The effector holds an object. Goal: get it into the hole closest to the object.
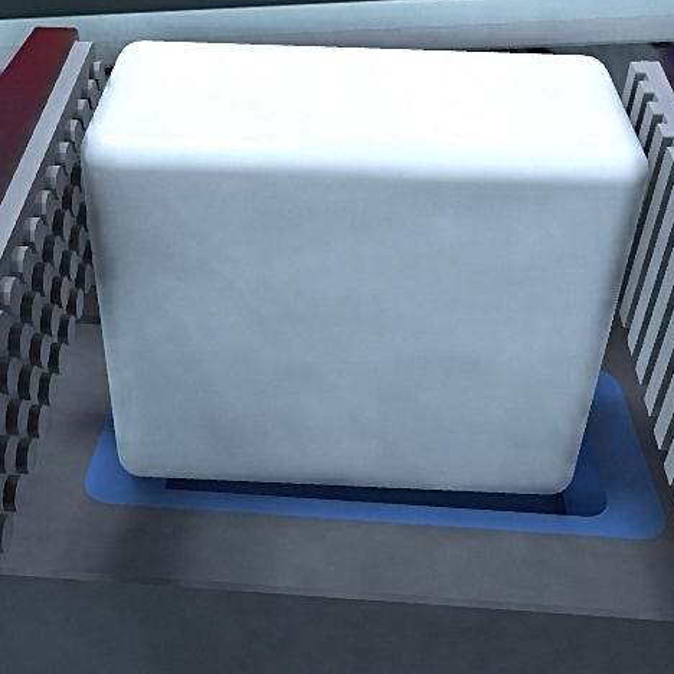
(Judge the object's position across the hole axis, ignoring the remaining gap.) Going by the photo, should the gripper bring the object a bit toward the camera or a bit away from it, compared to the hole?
A bit away from the camera, 2.4 mm.
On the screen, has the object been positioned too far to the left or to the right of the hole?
It has been positioned too far to the left.
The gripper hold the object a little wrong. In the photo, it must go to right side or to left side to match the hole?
Right side
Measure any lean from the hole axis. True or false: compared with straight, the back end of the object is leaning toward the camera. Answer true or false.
true
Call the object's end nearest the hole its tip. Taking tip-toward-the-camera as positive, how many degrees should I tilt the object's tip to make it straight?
6 degrees
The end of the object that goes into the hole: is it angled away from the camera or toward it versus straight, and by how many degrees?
Away from the camera, 6°
